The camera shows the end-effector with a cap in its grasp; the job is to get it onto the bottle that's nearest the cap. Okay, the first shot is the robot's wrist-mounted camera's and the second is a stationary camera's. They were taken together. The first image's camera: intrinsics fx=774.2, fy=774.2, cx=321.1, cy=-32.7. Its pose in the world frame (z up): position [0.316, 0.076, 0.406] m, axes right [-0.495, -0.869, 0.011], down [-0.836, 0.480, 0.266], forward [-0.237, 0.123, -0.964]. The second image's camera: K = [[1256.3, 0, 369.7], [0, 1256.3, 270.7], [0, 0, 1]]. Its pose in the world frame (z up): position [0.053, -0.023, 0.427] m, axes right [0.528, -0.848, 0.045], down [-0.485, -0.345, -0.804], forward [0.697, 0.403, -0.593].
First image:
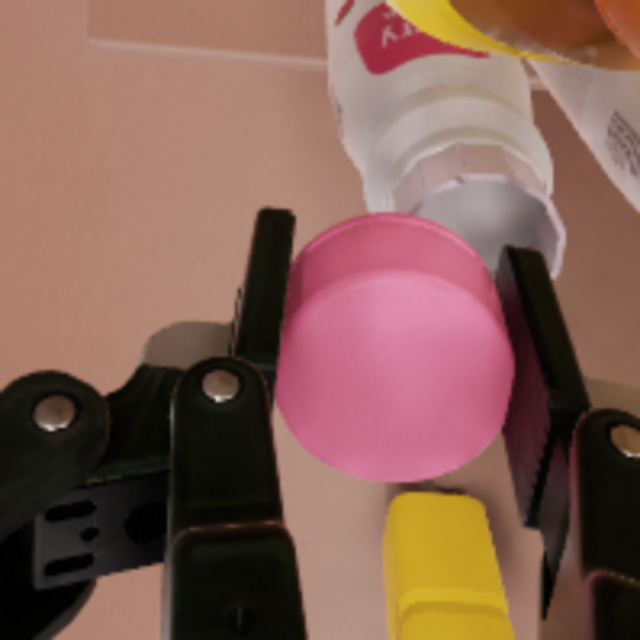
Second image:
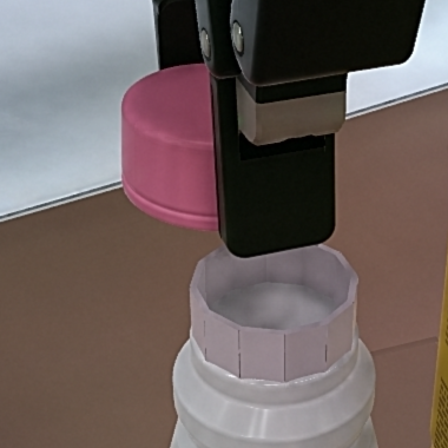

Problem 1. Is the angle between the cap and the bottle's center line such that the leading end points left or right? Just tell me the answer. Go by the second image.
Left
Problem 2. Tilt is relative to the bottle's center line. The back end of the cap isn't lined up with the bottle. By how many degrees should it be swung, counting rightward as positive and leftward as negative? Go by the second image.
-2°
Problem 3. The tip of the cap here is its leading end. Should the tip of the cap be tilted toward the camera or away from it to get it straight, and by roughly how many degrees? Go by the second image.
Away from the camera, 4°
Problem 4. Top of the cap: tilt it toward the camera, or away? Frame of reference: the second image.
Toward
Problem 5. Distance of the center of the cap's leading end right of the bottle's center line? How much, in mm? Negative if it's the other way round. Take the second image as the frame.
-11
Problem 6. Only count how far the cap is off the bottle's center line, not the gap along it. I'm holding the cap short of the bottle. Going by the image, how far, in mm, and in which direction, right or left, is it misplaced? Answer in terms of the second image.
11 mm, left
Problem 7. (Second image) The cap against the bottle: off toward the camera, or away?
away
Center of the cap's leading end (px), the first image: (387, 308)
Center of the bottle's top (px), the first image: (480, 248)
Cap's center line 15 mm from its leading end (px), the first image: (392, 366)
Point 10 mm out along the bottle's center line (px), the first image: (492, 282)
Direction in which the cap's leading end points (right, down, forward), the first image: [0.03, -0.21, 0.98]
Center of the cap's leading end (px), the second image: (220, 184)
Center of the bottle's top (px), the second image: (274, 281)
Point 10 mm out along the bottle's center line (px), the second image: (274, 241)
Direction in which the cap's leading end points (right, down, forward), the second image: [-0.08, 0.84, 0.53]
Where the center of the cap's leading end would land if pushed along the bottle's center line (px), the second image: (221, 235)
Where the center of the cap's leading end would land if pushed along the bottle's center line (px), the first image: (381, 264)
